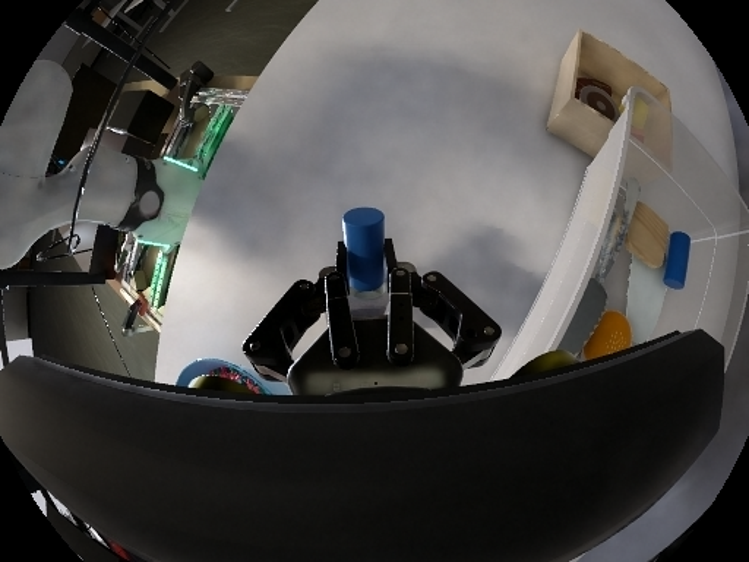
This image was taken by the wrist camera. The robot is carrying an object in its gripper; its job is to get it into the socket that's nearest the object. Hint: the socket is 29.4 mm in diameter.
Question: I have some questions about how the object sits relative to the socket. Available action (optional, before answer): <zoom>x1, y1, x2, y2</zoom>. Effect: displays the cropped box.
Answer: <zoom>280, 160, 430, 310</zoom>
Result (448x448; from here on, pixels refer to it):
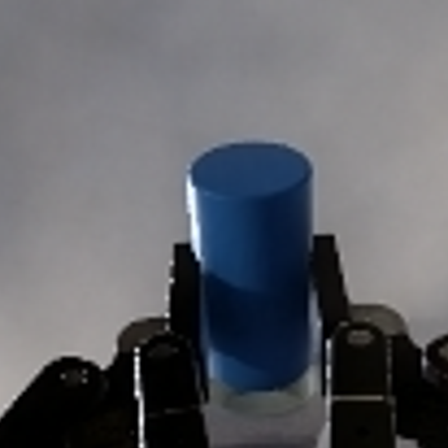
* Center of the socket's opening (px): (261, 385)
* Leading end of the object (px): (259, 358)
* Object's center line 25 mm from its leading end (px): (255, 282)
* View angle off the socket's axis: 60 degrees
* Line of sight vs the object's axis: 49 degrees
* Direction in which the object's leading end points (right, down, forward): [0.02, 0.76, 0.65]
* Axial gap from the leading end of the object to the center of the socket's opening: 6 mm
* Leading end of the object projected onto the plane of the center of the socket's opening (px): (261, 377)
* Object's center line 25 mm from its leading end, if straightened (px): (254, 272)

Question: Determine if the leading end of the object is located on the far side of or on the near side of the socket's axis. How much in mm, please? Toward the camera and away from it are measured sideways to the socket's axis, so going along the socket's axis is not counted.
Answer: Can't tell exactly from this view: probably between 1 mm to the far side and 11 mm to the far side. A closer look or another angle would help.

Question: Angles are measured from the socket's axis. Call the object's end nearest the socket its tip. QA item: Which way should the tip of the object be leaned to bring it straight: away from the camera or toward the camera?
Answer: The tip should be leaned 13° toward the camera.
